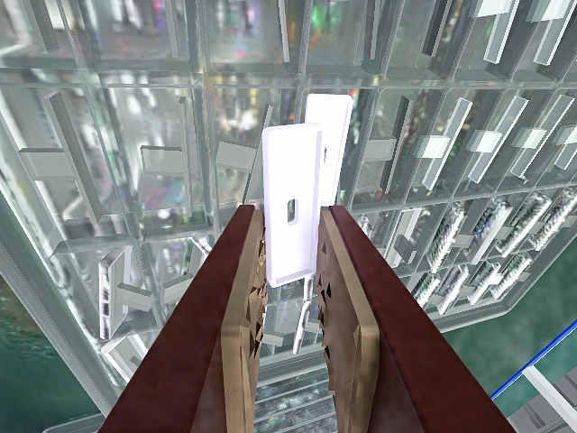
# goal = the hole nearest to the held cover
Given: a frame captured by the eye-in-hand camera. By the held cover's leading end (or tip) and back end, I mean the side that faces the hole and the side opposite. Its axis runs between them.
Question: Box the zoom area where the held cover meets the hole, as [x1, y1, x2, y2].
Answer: [110, 0, 430, 320]
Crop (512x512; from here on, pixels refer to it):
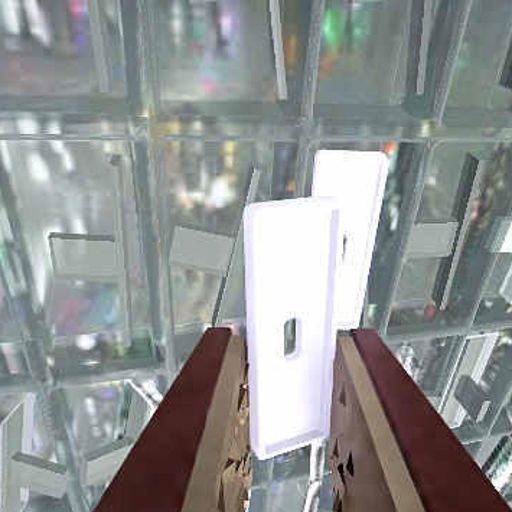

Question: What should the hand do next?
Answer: Tilt the held cover's back end 11 deg to the left and 4 deg further from the camera, pivoting on its leading end. Shift the held cover 3.3 mm to the left. Then push it straight in.

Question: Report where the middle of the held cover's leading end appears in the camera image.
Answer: [287, 334]

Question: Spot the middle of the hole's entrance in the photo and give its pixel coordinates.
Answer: [229, 265]

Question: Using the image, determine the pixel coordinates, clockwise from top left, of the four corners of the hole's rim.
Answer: [157, 140], [299, 141], [278, 351], [173, 364]

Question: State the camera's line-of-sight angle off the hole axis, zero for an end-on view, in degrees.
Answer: 31

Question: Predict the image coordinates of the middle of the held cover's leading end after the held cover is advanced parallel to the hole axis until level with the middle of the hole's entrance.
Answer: [244, 252]

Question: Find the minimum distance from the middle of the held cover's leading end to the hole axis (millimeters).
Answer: 3.4
